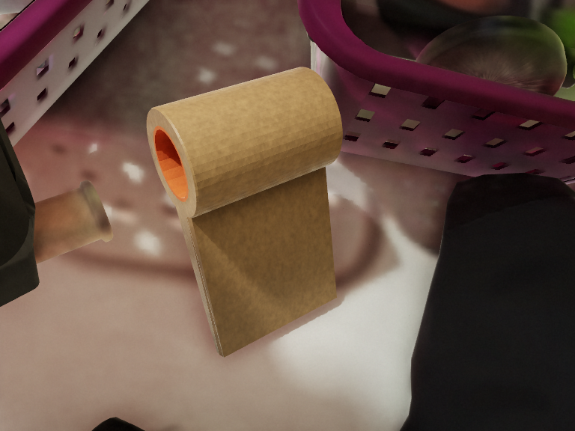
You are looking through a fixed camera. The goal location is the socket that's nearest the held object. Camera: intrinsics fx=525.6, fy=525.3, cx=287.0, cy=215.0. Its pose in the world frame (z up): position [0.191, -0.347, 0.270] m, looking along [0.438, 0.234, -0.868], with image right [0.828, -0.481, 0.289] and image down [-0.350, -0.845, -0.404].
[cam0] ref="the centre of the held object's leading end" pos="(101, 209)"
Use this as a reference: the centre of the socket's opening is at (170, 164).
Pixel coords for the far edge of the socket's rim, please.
(161, 168)
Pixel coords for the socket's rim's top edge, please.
(157, 129)
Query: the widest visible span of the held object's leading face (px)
65
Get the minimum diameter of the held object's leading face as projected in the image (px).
5
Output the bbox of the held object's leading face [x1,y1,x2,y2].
[88, 179, 114, 238]
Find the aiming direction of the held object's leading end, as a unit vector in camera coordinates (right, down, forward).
[0.85, -0.37, 0.38]
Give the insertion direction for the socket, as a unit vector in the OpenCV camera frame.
[0.83, -0.35, 0.44]
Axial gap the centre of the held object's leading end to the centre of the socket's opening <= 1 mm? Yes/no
no
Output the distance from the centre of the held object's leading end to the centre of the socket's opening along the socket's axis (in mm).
23
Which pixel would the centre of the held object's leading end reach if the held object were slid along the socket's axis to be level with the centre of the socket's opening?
(177, 182)
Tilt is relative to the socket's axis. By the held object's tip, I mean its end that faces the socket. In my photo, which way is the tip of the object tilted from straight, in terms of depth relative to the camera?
Toward the camera
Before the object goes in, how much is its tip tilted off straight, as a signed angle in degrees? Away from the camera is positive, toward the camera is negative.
-3°
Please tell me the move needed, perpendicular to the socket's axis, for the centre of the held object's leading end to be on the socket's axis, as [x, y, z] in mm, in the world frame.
[0.0, 5.4, 2.0]
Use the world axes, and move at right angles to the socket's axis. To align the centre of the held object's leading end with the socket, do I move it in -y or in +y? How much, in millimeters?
5 mm +y
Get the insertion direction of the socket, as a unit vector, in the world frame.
[1.00, 0.00, 0.00]
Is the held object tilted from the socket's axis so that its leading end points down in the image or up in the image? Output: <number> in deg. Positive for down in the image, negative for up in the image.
-1
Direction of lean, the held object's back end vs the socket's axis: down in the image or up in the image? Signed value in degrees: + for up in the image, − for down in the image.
-1
